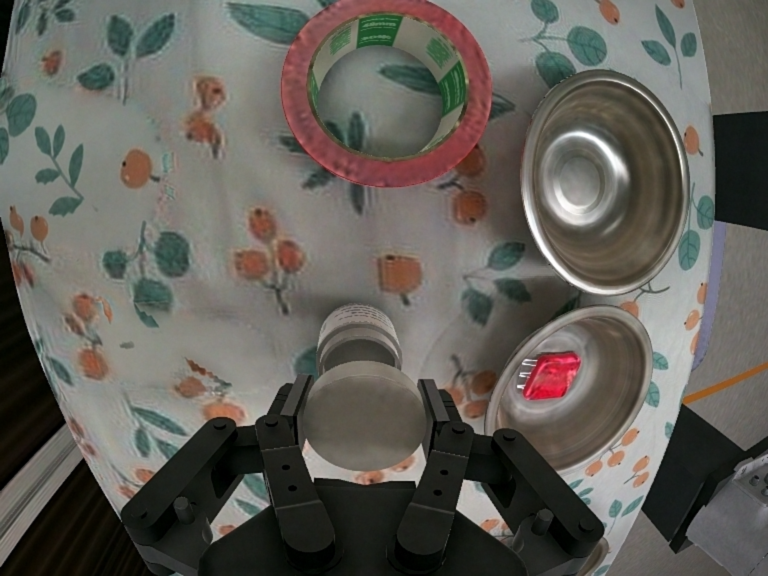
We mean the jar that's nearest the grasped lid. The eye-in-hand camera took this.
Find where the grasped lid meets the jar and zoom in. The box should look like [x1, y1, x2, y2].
[240, 290, 440, 490]
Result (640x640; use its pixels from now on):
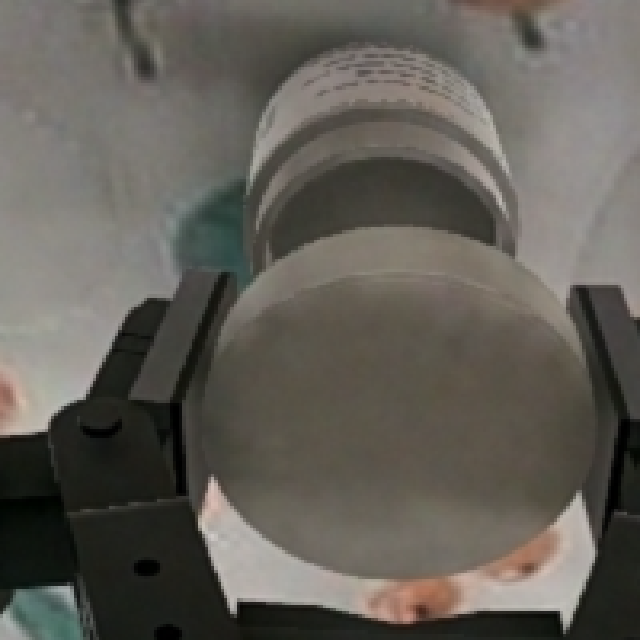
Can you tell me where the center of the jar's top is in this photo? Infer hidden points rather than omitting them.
[384, 267]
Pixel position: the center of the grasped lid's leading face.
[399, 389]
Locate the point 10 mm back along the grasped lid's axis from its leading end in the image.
[399, 433]
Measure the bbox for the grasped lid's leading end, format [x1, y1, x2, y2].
[212, 225, 585, 527]
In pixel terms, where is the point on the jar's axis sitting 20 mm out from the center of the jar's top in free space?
[389, 330]
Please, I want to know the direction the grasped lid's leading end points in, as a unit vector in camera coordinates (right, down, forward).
[-0.04, -0.28, 0.96]
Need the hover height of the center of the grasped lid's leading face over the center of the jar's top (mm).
35.5 mm
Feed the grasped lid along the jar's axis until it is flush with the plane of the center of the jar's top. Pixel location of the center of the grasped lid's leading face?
[388, 268]
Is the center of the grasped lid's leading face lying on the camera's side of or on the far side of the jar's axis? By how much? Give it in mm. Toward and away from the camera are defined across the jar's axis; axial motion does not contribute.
Far side, 0.3 mm
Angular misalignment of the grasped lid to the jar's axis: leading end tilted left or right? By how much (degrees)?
Right, 3°
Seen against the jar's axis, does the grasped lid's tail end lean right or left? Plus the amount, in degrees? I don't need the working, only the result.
Left, 3°
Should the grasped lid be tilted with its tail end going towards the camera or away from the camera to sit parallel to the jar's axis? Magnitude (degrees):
Towards, 1°
